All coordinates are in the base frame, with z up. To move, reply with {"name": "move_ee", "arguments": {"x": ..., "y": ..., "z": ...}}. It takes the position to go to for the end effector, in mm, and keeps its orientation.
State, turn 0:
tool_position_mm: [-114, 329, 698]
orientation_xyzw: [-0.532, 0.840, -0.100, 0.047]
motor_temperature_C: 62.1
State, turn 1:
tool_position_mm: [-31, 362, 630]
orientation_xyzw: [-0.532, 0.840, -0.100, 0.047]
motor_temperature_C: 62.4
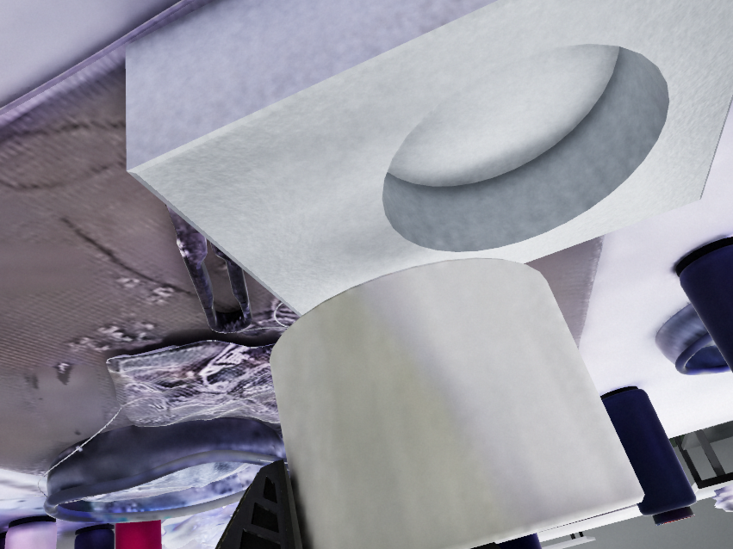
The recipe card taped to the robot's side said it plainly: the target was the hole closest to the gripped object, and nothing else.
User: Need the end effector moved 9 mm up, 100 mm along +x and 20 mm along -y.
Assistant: {"name": "move_ee", "arguments": {"x": 69, "y": 342, "z": 639}}

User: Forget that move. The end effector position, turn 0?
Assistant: [-114, 329, 698]
